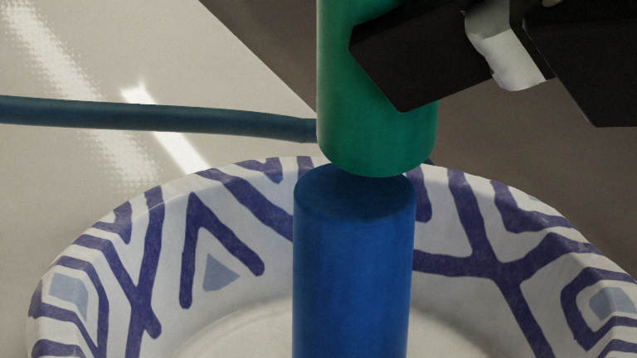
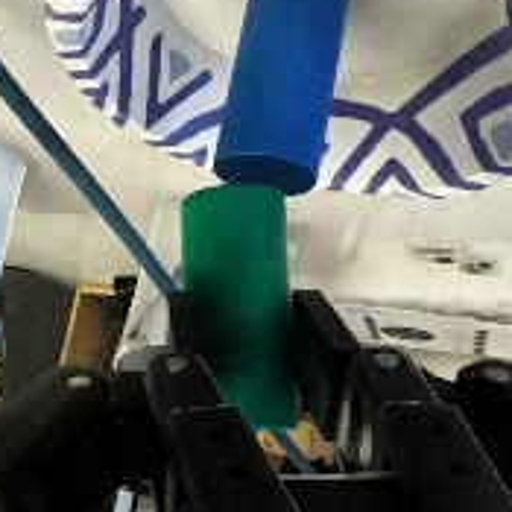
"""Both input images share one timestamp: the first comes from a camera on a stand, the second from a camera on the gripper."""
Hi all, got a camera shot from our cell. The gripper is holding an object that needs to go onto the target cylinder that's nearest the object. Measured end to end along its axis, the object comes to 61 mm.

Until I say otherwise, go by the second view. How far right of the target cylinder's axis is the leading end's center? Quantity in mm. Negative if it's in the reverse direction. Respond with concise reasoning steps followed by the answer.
Leading end at (231, 201), target cylinder at (263, 177)
Gap along the axis ≈ 10.1 mm
Pushed straight on, it lands at (238, 166)
Its miss has a component of 26.3 px left
Scale that way ≈ 3.65 px/mm
Offset = 26.3 / 3.65 = 7.2 mm
=> -7.2
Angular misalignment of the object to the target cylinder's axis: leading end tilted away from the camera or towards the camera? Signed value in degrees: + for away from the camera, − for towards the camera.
0
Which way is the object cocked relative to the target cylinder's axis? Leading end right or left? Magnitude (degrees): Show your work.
Leading end at (231, 201)
50 mm back along its center line: (240, 387)
If it were straight, that would be at (194, 383)
The difference has a component of 46.5 px right
At about 3.94 px/mm, that's 46.5 / 3.94 = 11.8 mm
Its tail end leans asin(11.8 / 50) = 14° that way, so its leading end points left
=> left, 14 deg
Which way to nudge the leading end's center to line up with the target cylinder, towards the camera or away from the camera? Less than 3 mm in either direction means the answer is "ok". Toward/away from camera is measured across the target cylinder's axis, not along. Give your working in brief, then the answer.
The second view: leading end at (231, 201), target cylinder at (263, 177)
The first view: leading end at (375, 138), target cylinder at (355, 189)
Let g be the gap along the axis, d the offset away from the second view's camera, and s the offset to the right in the second view
s ≈ -7.2 mm
In the second view it looks 7.6 mm out along the axis: 0.93 g + 0.38 d + 0.01 s = 7.6
In the first view it looks 4.6 mm across the axis (right is positive): -1.0 d = 4.6
Solving: g = 10.1 mm, d = -4.6 mm
=> away
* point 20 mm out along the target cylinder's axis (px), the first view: (357, 114)
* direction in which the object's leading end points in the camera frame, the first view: [0.00, 0.72, 0.70]
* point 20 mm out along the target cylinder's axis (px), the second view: (249, 245)
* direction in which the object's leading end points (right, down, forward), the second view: [-0.02, -0.98, 0.21]
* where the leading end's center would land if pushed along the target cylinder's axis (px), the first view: (374, 174)
